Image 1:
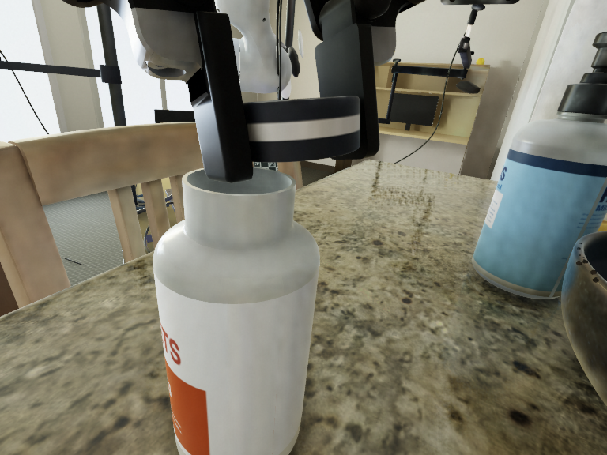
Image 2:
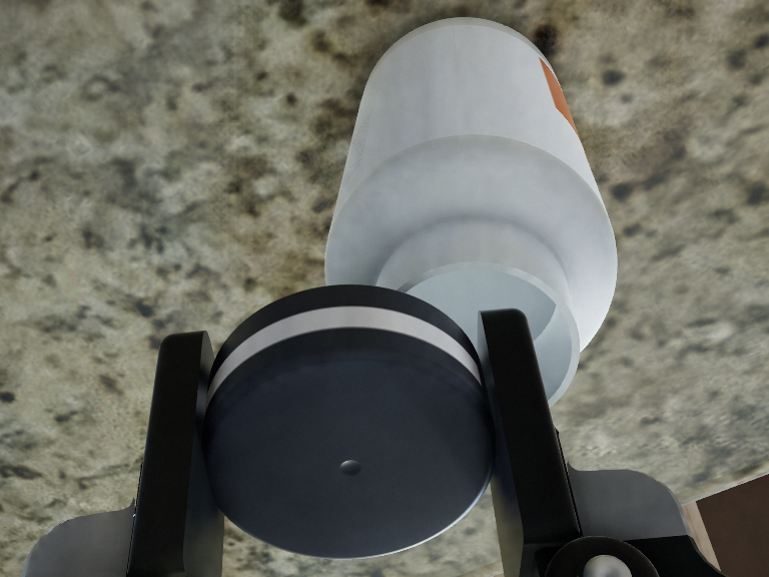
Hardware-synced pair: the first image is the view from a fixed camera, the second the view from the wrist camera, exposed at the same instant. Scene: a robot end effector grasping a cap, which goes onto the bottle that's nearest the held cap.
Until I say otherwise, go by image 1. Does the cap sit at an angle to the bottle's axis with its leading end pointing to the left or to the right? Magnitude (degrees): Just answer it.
8° right
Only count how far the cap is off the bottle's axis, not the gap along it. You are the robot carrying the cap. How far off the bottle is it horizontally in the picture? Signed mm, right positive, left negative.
+16 mm
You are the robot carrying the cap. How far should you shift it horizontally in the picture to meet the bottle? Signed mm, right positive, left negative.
-16 mm
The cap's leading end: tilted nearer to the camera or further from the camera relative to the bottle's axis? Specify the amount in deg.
1° nearer
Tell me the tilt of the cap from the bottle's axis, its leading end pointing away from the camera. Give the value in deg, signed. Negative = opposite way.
-1
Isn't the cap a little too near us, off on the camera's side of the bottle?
No
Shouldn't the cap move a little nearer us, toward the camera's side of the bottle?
Yes
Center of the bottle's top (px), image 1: (240, 178)
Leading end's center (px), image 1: (295, 149)
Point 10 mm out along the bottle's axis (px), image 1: (241, 142)
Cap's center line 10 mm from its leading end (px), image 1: (292, 115)
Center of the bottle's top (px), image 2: (473, 353)
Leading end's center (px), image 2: (347, 394)
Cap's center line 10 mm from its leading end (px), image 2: (349, 444)
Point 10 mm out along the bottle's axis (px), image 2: (475, 394)
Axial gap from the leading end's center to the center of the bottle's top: 8 mm
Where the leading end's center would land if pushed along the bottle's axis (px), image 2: (351, 363)
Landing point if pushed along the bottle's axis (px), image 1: (293, 173)
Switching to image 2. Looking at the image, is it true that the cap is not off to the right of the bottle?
Yes
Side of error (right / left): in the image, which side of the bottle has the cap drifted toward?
Left
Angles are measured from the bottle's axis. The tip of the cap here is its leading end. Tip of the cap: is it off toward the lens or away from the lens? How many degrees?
Toward the lens, 4°
